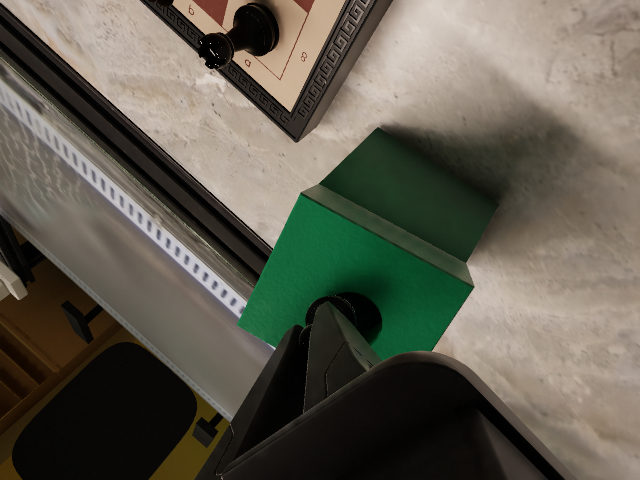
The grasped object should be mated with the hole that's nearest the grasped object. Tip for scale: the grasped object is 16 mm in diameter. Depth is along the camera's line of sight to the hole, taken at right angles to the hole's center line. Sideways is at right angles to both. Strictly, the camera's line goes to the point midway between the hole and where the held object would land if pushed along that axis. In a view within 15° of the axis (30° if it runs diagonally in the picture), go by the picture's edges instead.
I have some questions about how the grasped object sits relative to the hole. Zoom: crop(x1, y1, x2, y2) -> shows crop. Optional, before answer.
crop(240, 250, 420, 430)
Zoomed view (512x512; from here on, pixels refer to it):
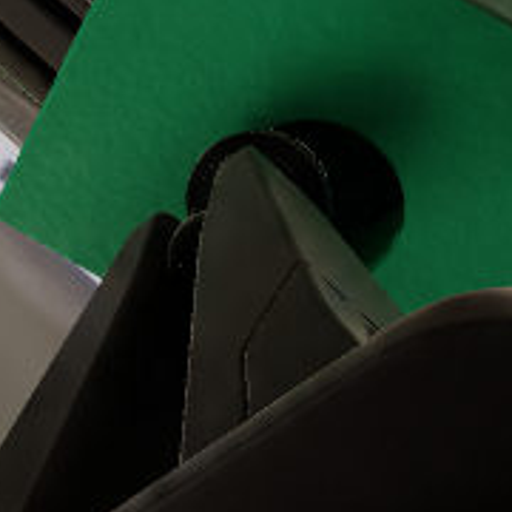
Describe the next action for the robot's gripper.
Tilt the grasped object's rear end 6° right and 5° away from the camera, pivoting on its leading end. Shift the grasped object 5 mm right. Then slide it straight in.
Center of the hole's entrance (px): (314, 204)
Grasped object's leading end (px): (267, 193)
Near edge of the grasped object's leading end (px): (292, 133)
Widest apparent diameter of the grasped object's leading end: 138 px
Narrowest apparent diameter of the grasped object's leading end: 127 px
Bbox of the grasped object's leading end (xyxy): [202, 126, 334, 259]
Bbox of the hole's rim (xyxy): [226, 119, 405, 286]
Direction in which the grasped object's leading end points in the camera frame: [0.28, -0.11, 0.95]
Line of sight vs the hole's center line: 25°
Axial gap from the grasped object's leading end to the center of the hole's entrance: 2 mm
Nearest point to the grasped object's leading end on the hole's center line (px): (311, 211)
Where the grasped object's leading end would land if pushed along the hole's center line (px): (270, 186)
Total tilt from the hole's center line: 8°
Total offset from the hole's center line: 5 mm
